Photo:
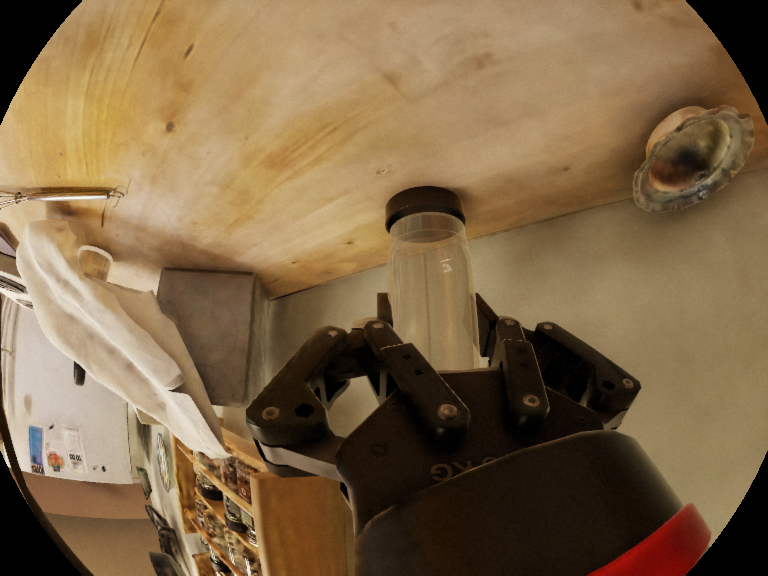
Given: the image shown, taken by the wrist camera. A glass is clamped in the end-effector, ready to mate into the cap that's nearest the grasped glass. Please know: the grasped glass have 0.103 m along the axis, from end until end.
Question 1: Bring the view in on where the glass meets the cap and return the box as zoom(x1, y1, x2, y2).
zoom(290, 170, 580, 460)
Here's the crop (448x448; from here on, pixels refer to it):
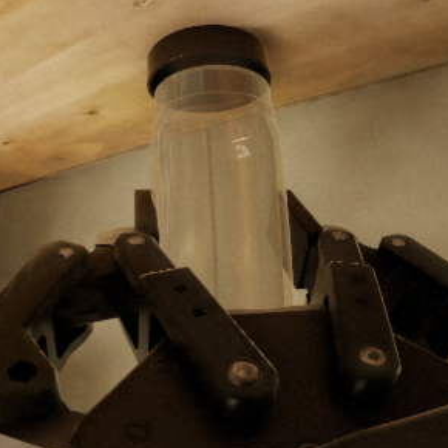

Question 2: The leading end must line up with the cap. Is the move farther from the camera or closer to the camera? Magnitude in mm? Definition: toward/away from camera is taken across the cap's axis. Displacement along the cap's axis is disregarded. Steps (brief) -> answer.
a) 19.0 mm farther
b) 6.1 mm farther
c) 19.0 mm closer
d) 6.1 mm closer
Leading end at (212, 95), cap at (209, 85)
Gap along the axis ≈ 7.7 mm
Pushed straight in, it lands at (210, 78)
Its miss has a component of 7.6 px closer to the camera
Scale that way ≈ 1.25 px/mm
Offset = 7.6 / 1.25 = 6.1 mm
Answer: b
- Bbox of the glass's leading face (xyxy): [154, 64, 269, 119]
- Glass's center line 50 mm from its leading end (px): (220, 223)
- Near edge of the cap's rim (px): (206, 52)
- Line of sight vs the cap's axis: 60°
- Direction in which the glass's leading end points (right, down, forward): [-0.01, -0.96, 0.30]
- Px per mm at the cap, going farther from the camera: 1.2
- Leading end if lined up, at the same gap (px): (211, 102)
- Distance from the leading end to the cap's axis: 6.1 mm
